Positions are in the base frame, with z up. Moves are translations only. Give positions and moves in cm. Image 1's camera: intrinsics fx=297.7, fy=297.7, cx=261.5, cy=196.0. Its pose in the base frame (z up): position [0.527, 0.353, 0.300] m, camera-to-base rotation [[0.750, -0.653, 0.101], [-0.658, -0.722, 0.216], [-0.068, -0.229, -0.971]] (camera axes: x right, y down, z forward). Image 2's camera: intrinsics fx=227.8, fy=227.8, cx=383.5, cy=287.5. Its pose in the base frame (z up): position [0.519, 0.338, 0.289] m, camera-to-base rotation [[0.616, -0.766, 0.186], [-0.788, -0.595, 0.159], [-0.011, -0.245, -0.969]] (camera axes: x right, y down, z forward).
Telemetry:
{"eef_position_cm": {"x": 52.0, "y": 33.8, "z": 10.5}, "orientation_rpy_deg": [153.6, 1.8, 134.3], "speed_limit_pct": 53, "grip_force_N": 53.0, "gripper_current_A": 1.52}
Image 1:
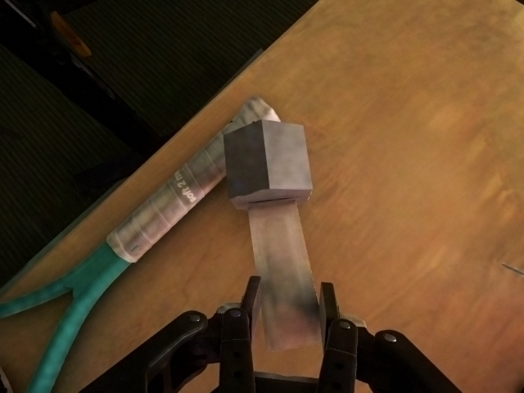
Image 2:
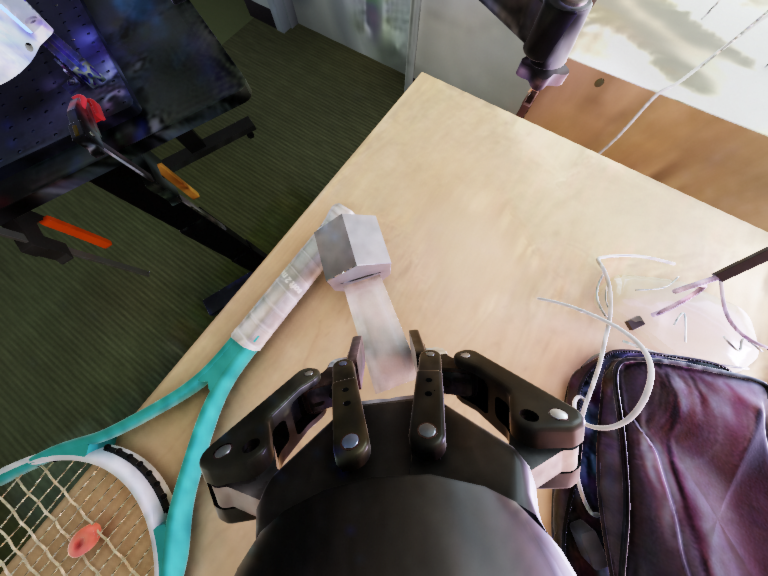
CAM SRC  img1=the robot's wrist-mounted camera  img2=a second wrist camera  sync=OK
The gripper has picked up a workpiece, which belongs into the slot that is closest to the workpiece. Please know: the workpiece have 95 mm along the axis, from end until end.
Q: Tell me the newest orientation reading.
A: [153.6, 1.8, 134.3]
